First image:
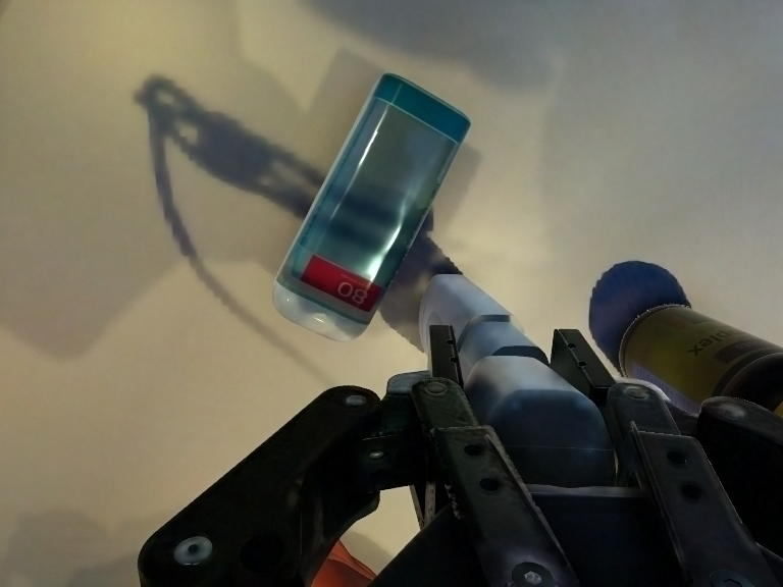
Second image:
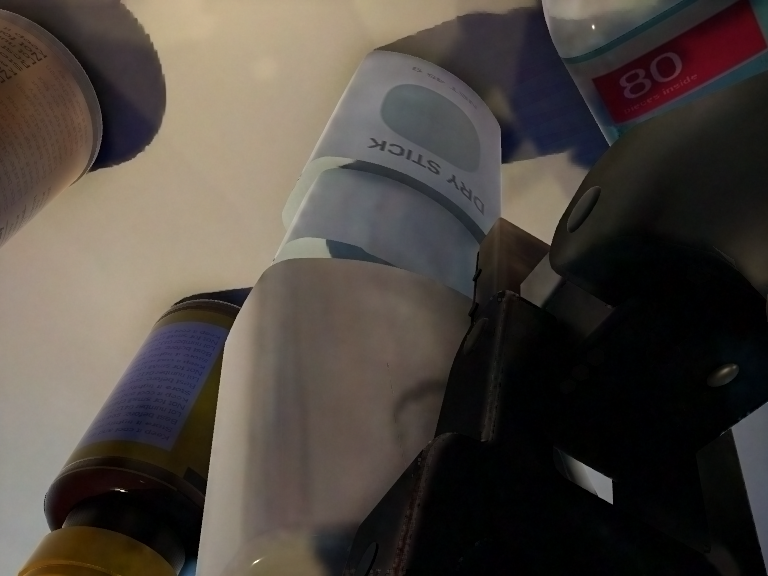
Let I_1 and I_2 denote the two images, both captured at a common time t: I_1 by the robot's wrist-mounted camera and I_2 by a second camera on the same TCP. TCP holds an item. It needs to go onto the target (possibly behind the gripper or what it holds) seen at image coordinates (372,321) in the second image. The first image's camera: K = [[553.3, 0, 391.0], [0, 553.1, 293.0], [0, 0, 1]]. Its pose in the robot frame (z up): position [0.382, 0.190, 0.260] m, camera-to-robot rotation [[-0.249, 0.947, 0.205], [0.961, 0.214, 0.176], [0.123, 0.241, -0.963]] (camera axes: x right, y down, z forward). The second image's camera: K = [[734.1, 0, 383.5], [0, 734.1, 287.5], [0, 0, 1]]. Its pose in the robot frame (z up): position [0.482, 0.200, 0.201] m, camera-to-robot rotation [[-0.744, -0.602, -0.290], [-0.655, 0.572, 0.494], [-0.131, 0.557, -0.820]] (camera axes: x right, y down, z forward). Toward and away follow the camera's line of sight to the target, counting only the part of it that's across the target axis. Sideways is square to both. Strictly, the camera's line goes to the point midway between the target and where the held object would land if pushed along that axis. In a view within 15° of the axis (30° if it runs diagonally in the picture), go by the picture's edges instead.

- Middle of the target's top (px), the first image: [514, 403]
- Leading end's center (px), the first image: [506, 433]
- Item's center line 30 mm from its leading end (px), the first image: [529, 472]
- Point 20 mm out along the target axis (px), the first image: [537, 433]
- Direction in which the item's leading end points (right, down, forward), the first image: [0.03, -0.05, 1.00]
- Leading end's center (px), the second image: [386, 363]
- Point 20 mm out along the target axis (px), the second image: [353, 399]
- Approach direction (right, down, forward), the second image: [0.13, -0.56, 0.82]
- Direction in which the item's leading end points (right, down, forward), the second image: [-0.11, -0.52, 0.85]
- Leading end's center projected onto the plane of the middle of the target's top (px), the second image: [402, 285]
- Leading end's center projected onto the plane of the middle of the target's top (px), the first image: [485, 402]

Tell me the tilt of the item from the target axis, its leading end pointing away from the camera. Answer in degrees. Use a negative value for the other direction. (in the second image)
5

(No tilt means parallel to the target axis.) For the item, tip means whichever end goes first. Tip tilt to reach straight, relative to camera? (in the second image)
5° toward the camera.

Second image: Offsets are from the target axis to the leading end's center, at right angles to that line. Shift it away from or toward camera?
Away

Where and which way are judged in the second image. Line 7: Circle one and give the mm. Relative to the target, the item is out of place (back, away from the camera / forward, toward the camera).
Forward, toward the camera, 8.8 mm

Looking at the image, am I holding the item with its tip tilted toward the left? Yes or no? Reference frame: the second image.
Yes

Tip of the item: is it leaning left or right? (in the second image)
Left.
